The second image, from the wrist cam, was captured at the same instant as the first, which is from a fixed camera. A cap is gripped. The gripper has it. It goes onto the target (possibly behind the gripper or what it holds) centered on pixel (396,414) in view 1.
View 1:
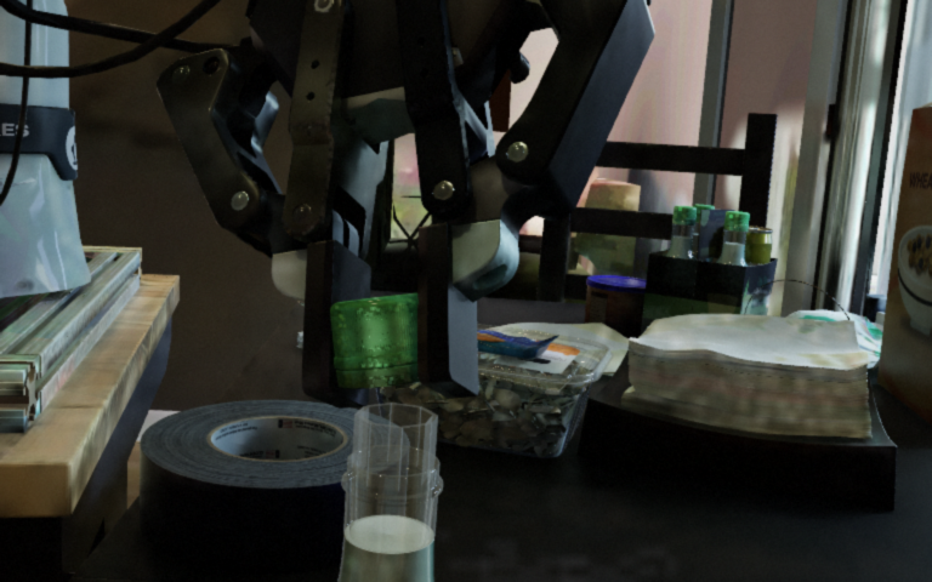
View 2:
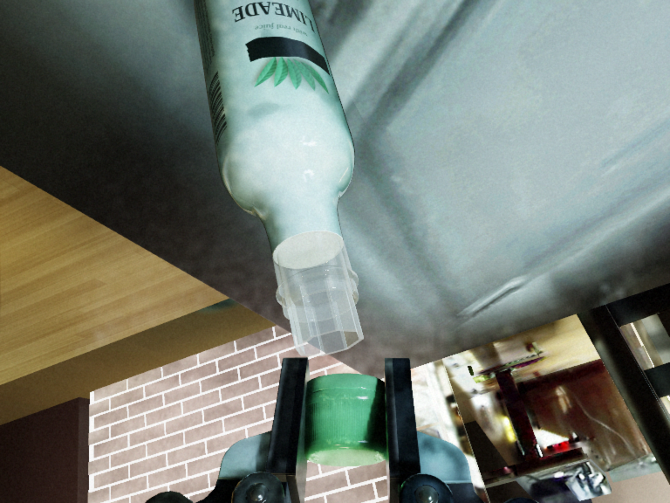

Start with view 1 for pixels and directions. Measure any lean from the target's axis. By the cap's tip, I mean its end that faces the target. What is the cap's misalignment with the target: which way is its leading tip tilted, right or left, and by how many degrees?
Right, 10 degrees
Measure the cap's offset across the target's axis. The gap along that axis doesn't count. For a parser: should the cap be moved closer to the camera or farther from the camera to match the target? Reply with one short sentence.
It should be moved farther from the camera.
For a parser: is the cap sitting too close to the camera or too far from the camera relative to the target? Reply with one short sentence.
It is too close to the camera.
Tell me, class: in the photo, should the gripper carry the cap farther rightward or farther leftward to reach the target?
It should carry it farther rightward.
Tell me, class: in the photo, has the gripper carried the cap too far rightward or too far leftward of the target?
It has carried it too far leftward.
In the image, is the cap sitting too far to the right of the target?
No
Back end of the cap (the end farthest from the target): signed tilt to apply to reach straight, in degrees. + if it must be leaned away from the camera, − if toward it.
-9°
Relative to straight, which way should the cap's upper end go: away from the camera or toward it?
Its upper end should go toward the camera.
